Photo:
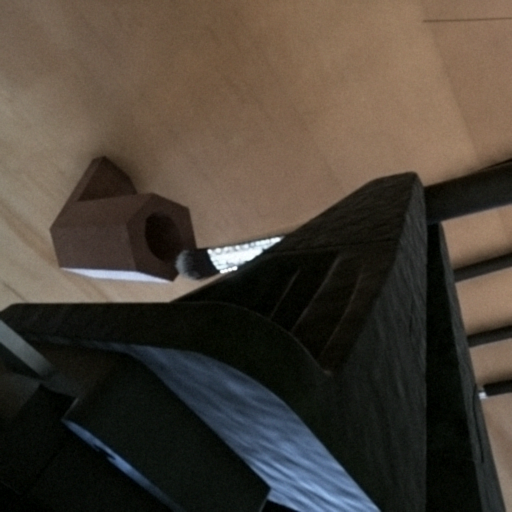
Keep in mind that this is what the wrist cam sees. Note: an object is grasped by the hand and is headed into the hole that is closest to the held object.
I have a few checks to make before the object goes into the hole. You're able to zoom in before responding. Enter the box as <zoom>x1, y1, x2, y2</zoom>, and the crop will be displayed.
<zoom>80, 150, 290, 360</zoom>
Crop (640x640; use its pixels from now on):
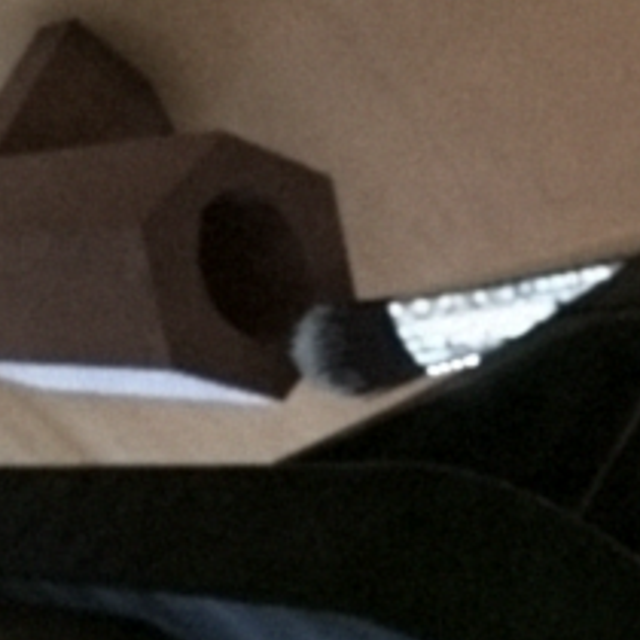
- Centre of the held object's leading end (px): (303, 366)
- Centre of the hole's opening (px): (256, 268)
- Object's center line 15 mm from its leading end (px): (419, 335)
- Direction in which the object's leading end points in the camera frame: [-0.78, 0.20, 0.60]
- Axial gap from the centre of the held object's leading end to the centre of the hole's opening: 4 mm
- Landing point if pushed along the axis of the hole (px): (278, 365)
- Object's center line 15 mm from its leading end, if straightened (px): (410, 370)

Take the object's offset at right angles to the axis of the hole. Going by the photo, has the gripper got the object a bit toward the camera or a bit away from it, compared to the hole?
A bit away from the camera, 3 mm.

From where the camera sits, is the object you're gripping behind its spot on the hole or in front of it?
Behind

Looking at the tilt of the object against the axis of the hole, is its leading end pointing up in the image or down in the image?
Down

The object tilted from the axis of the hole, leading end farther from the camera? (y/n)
No

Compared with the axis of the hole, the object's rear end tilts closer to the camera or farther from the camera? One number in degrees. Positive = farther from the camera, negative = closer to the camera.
5
